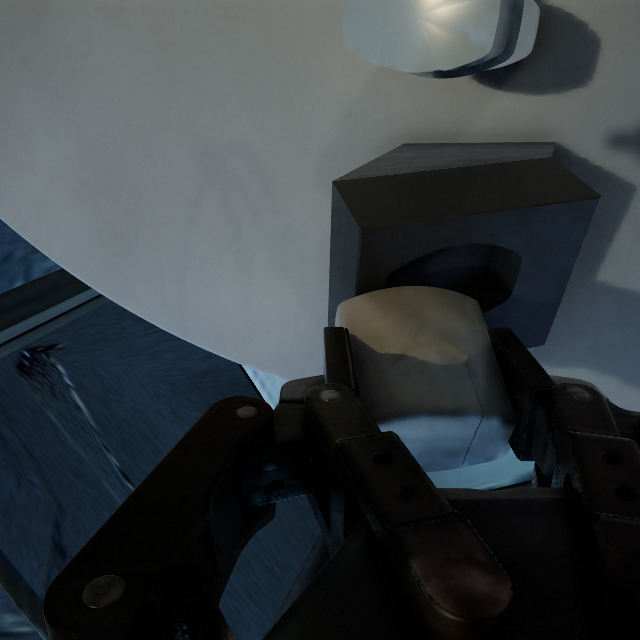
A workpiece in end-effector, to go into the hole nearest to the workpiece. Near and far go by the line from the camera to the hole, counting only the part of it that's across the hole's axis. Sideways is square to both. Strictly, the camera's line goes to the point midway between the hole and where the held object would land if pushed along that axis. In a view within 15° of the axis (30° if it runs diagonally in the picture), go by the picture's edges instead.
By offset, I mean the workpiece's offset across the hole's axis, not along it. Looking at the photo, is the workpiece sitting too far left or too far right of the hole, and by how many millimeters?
Too far left, 17.8 mm
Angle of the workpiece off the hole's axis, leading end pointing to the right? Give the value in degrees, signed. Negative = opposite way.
13.4
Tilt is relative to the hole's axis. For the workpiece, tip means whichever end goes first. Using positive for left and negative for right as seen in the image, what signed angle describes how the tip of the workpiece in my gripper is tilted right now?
-13.4°
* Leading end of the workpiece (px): (405, 320)
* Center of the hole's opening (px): (451, 287)
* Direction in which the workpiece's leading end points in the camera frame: [-0.04, -0.72, 0.69]
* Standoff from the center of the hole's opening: 5.9 mm
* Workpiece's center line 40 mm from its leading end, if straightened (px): (460, 416)
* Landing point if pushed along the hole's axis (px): (399, 308)
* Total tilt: 13.5°
